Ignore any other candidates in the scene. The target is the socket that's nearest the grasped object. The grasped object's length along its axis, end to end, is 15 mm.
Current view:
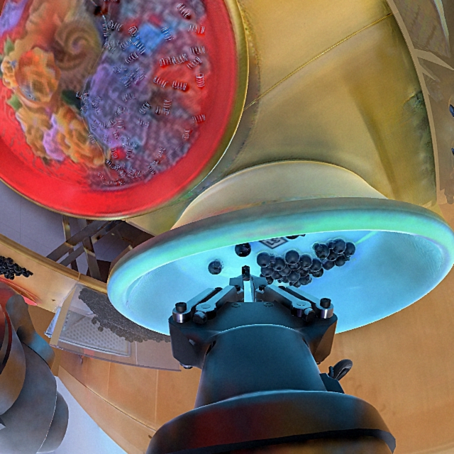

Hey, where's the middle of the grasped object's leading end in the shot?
x=245, y=265

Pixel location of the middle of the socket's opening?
x=243, y=254

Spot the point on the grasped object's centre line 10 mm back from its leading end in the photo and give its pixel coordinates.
x=245, y=274

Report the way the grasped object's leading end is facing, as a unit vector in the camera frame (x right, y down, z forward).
[0.01, -0.81, 0.59]

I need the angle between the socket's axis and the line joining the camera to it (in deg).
60°

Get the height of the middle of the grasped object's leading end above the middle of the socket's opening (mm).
14.6 mm

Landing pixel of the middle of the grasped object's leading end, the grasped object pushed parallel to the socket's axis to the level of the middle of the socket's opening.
x=245, y=253

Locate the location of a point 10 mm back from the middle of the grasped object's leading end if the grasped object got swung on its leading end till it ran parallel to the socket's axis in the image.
x=246, y=274
